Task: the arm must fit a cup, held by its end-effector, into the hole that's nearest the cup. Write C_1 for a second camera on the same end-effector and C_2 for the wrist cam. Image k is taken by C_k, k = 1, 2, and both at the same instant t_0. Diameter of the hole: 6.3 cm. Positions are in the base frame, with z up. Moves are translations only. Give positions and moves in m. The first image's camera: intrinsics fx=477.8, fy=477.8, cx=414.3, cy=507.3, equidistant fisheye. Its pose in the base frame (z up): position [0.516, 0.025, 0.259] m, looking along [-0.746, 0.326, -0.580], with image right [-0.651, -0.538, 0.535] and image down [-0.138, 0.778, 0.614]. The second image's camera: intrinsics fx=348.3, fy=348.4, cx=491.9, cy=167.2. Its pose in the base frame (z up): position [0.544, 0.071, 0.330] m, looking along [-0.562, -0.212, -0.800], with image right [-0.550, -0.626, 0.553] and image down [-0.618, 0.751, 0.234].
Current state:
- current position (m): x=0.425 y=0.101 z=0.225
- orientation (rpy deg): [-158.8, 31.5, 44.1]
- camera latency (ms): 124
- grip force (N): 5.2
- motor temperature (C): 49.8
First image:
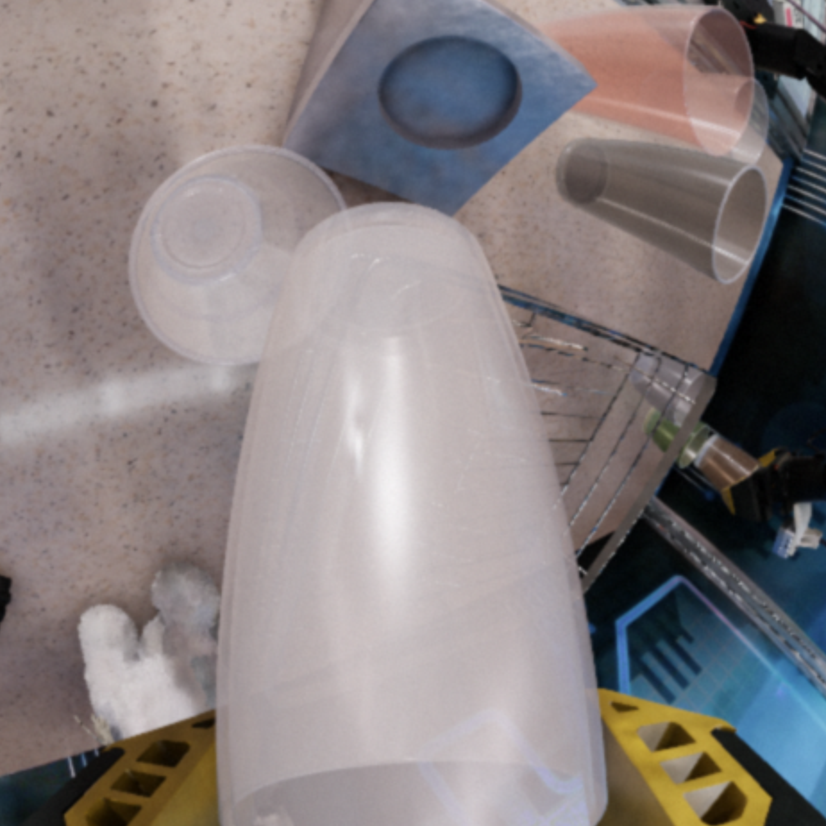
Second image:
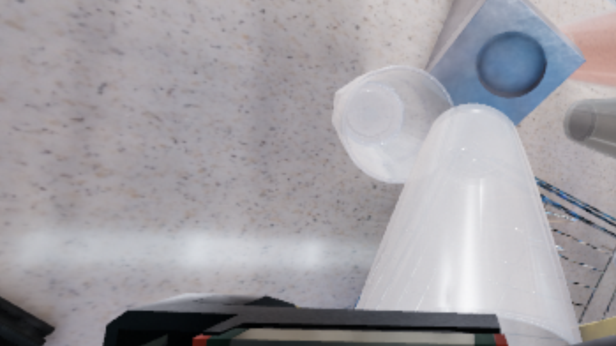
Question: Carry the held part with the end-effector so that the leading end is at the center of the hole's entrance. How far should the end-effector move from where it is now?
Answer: x=-0.016 y=-0.090 z=-0.066

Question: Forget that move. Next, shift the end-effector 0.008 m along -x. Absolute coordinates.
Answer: x=0.417 y=0.101 z=0.225

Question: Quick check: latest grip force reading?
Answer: 5.2 N
